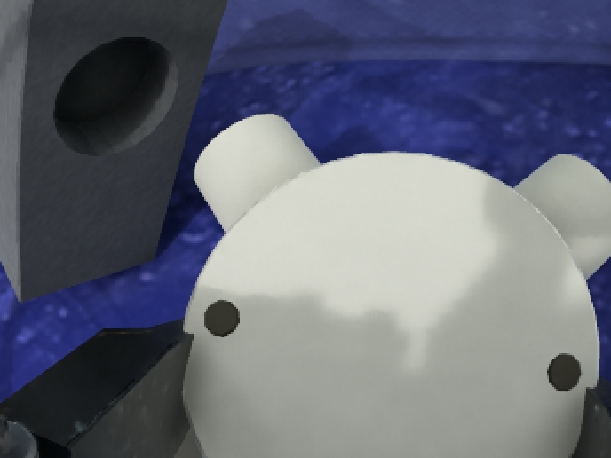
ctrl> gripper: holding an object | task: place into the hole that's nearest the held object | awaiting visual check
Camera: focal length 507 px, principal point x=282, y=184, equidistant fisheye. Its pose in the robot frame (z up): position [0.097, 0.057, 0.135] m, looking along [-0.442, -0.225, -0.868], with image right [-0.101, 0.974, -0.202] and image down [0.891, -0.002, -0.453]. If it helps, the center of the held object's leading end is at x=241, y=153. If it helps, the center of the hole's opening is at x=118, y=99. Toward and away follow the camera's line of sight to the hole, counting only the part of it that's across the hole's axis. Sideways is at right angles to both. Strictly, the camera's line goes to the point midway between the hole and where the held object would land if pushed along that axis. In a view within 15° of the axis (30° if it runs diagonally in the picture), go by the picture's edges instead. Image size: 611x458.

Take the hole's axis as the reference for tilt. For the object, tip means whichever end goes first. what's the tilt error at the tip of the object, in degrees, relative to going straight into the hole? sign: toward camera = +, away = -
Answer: +4°
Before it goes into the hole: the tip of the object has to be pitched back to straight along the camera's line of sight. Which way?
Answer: Away from the lens
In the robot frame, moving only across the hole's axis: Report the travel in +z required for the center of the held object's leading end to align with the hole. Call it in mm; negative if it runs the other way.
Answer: 18.5
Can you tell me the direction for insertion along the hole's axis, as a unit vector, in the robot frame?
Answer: [-0.69, -0.72, 0.00]
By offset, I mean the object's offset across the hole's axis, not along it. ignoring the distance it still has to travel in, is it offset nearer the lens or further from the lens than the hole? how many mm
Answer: further from the lens, 19.9 mm
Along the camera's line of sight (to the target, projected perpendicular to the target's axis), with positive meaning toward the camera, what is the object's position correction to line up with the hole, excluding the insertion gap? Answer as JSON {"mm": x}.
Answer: {"mm": 19.9}
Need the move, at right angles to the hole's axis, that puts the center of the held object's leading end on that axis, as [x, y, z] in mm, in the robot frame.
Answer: [10.0, -9.6, 18.5]
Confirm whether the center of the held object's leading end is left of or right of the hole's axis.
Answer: Right
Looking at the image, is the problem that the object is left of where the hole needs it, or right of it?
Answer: It's right of it.
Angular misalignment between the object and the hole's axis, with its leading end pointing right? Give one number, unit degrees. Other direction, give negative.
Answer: 9
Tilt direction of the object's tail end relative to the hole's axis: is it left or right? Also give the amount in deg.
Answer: Left, 9 degrees
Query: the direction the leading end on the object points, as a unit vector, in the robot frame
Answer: [-0.79, -0.61, 0.08]
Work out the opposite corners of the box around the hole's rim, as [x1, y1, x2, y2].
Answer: [53, 36, 177, 155]
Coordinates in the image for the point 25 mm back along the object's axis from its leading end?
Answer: x=302, y=240
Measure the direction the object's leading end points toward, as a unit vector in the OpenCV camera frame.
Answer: [-0.53, -0.74, 0.42]
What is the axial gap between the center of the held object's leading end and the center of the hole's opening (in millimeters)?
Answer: 18.9 mm
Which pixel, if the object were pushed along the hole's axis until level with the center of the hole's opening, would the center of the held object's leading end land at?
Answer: x=196, y=108
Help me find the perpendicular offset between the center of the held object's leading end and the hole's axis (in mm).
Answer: 23.1 mm
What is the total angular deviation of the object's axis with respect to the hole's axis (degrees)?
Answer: 10 degrees
